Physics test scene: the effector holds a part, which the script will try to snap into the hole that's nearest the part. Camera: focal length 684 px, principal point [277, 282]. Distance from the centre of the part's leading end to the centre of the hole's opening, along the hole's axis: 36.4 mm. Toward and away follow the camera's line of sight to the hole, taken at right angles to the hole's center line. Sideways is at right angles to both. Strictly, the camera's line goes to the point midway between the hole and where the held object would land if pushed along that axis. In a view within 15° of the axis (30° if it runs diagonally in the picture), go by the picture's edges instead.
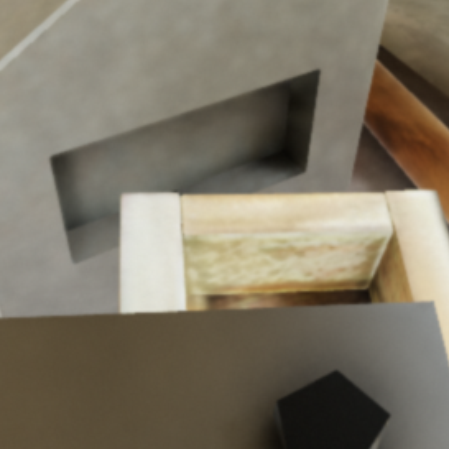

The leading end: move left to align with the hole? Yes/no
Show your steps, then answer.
Leading end at [276, 232], hole at [198, 165]
Gap along the axis ≈ 36.4 mm
Pushed straight in, it lands at [209, 159]
Its miss has a component of 12.2 px right
Scale that way ≈ 3.28 px/mm
Offset = 12.2 / 3.28 = 3.7 mm
Answer: Yes

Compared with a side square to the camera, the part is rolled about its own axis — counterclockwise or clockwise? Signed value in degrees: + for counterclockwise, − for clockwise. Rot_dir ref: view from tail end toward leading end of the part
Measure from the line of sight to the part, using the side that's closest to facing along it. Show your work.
Across its leading end, its midline runs from [124, 235] to [417, 230]
Square to the camera, that would run from [129, 253] to [423, 212]
So it's rolled about 12° clockwise
Answer: -12

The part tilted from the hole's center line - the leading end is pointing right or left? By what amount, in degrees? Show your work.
Leading end at [276, 232]
20 mm back along its center line: [284, 294]
If it were straight, that would be at [318, 279]
The difference has a component of 34.9 px left
At about 3.78 px/mm, that's 34.9 / 3.78 = 9.2 mm
Its tail end leans asin(9.2 / 20) = 27° that way, so its leading end points right
Answer: Right, 27°
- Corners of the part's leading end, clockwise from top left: [119, 191], [437, 188], [399, 265], [128, 273]
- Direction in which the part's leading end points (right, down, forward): [-0.12, -0.85, 0.52]
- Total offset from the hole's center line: 3.9 mm
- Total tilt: 28°
